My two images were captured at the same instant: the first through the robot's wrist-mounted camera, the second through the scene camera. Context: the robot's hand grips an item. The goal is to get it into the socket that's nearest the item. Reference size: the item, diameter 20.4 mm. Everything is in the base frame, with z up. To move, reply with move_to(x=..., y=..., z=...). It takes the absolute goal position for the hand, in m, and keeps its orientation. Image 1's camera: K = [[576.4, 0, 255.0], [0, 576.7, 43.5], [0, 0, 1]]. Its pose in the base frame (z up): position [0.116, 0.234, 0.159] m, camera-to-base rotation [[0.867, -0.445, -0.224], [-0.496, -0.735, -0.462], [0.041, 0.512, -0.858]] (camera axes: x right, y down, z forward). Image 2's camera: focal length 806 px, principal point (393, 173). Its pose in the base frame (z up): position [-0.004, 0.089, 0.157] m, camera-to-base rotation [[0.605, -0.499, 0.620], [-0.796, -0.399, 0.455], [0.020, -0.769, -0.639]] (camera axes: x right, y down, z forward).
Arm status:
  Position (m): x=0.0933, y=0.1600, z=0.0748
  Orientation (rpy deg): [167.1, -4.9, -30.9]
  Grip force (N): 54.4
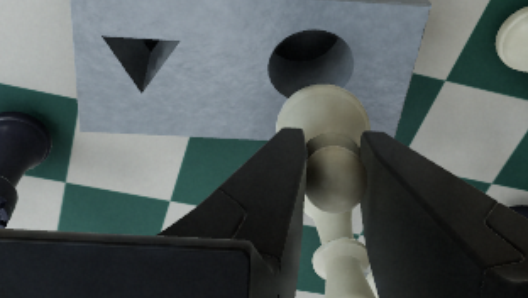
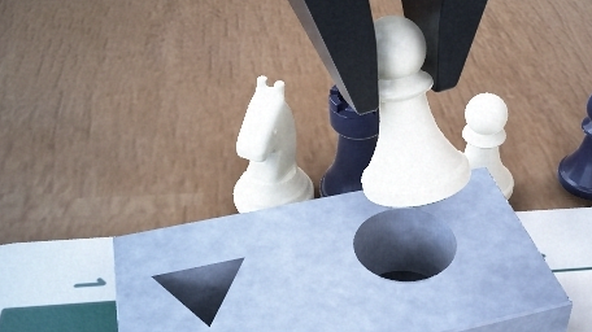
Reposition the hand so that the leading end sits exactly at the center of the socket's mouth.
move_to(x=0.0948, y=0.1634, z=0.0561)

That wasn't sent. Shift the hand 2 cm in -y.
move_to(x=0.0933, y=0.1400, z=0.0748)
